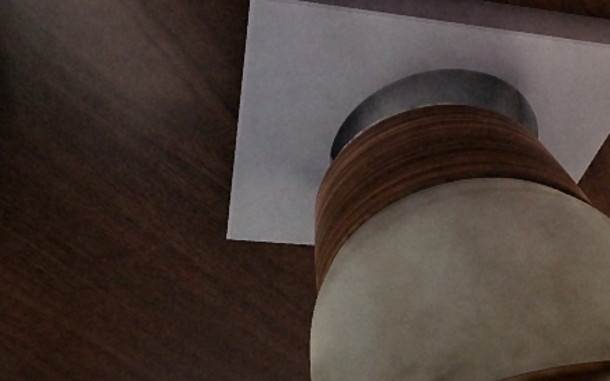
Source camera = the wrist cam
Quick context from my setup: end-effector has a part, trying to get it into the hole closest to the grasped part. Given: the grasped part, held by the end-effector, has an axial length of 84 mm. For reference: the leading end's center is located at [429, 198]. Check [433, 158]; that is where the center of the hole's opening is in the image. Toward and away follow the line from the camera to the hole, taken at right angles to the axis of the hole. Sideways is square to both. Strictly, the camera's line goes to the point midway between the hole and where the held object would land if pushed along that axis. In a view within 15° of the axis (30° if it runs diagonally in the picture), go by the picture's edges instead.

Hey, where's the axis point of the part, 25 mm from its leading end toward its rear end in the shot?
[452, 259]

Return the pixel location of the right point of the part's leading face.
[536, 162]

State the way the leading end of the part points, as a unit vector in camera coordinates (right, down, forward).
[-0.04, -0.45, 0.89]

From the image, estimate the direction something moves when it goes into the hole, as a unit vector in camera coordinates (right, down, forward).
[-0.06, -0.57, 0.82]

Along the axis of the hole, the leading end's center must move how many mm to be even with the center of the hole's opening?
24 mm

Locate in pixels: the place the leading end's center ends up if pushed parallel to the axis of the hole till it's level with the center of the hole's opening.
[412, 146]

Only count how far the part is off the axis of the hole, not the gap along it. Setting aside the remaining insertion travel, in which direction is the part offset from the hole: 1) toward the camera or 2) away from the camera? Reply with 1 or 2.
1

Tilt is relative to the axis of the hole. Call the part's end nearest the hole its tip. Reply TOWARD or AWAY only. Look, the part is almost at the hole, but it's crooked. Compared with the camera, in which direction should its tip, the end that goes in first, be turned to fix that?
TOWARD

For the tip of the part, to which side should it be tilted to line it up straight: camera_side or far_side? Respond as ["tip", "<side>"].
["tip", "camera_side"]
